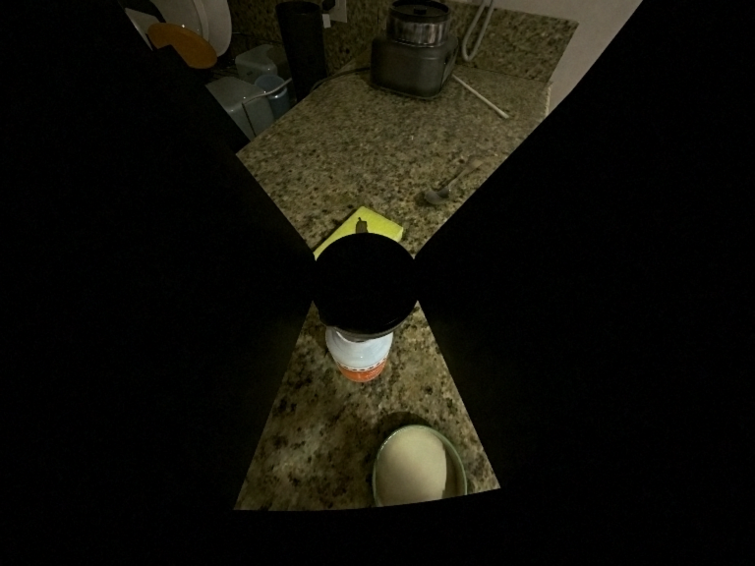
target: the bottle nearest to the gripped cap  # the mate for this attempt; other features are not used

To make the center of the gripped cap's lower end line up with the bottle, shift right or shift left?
Left
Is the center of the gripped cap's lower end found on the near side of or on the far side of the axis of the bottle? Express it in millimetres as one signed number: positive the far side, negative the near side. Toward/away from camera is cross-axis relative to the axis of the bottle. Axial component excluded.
-10.8
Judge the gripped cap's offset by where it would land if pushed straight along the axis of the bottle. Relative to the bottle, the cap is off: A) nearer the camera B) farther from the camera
A
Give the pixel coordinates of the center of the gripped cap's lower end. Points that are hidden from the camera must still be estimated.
[365, 291]
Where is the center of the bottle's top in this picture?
[358, 320]
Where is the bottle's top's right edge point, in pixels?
[382, 319]
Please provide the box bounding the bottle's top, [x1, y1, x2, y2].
[334, 299, 382, 344]
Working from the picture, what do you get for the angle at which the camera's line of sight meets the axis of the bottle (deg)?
21
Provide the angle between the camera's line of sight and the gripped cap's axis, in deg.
22
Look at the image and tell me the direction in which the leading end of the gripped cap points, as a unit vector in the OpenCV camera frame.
[-0.05, 0.40, 0.92]
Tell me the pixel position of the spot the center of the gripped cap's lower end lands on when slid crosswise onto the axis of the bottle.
[353, 269]
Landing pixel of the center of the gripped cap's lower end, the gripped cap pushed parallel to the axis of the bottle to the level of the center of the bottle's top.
[366, 336]
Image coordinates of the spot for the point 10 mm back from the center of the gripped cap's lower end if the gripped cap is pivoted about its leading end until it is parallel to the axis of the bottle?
[365, 278]
